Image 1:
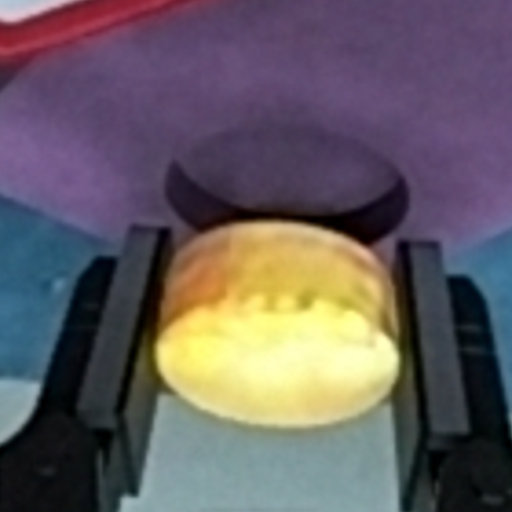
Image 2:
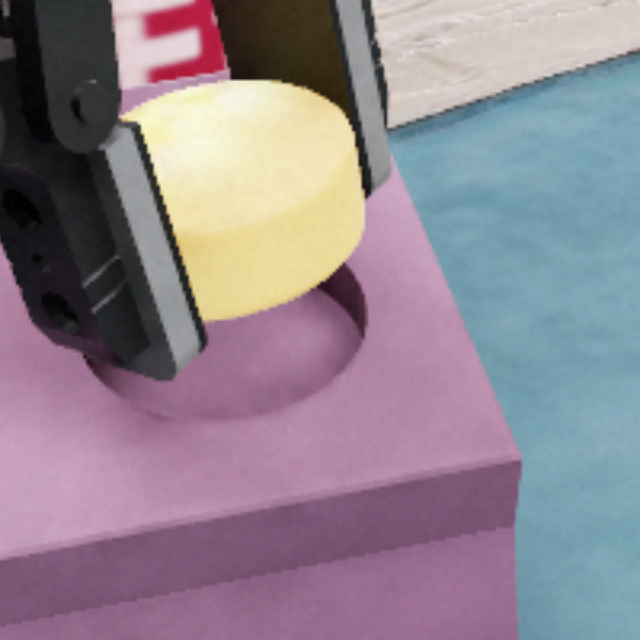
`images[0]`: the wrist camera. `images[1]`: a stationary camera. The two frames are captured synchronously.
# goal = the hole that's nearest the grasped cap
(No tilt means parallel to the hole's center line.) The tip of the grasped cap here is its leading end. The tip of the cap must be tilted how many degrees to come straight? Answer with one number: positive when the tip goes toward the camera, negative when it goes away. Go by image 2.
-7°
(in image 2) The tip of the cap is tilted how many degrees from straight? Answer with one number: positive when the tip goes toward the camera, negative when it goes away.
+7°
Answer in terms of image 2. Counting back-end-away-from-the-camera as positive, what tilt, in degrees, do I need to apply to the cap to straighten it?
-7 degrees
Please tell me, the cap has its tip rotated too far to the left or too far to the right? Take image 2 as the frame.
Too far to the right.
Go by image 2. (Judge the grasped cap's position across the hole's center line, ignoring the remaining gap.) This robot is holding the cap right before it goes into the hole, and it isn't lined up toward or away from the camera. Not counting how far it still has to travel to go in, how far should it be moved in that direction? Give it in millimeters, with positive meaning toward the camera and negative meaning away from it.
-2.3 mm
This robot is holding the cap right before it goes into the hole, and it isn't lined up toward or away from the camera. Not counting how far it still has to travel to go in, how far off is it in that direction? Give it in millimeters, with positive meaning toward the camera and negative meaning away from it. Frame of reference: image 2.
+2.3 mm
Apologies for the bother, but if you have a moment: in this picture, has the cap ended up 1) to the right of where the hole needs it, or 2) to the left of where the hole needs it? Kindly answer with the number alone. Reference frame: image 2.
1
